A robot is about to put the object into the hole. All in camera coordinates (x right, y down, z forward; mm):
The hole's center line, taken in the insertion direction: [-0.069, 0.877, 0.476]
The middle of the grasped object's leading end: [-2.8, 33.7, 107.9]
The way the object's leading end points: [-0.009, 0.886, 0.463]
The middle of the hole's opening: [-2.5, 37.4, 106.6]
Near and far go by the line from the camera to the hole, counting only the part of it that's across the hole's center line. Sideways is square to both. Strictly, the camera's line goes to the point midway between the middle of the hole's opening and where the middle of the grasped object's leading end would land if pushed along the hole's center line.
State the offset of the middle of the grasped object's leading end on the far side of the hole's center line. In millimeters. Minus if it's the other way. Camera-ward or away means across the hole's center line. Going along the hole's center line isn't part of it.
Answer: +2.9

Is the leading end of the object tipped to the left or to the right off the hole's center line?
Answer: right

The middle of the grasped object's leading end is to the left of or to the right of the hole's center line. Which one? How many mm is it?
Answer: left, 0.5 mm

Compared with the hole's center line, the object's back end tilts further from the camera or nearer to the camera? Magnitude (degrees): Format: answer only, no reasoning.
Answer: further, 1 deg
